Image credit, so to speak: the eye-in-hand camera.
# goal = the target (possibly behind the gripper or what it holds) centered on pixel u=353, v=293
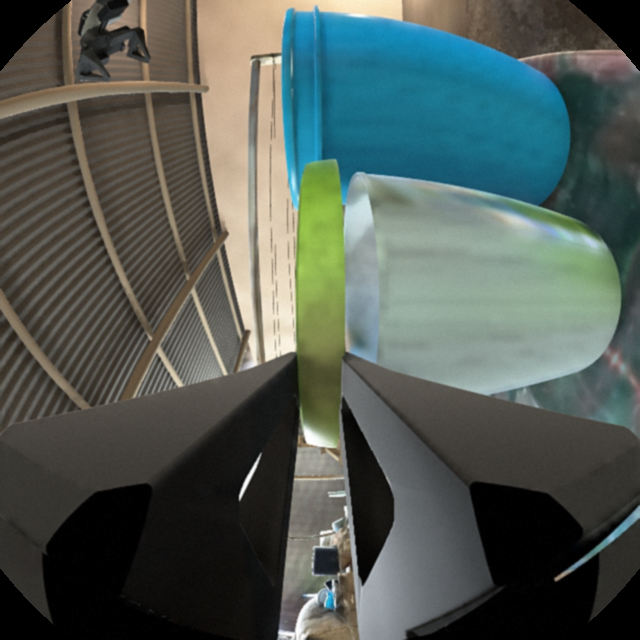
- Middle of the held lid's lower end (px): [333, 303]
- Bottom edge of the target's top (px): [354, 406]
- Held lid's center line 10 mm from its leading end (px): [313, 303]
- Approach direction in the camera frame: [1.00, -0.02, 0.01]
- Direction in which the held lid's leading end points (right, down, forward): [1.00, 0.00, 0.00]
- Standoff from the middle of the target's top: 13.1 mm
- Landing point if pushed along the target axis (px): [359, 303]

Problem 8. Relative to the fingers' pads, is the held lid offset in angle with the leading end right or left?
Right

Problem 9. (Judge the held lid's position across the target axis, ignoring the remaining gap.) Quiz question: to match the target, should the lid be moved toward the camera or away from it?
Away from it

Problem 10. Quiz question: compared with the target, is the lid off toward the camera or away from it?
Toward it

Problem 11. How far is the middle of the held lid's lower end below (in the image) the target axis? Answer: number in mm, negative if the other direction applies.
5.1

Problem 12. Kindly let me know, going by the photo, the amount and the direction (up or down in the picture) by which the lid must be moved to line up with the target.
Up, 5.1 mm
